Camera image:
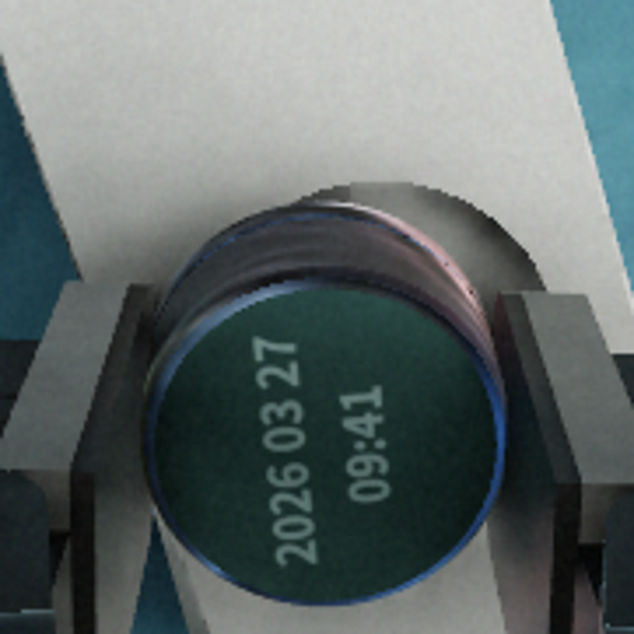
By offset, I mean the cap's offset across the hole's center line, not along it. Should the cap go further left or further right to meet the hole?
right
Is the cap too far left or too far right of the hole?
left
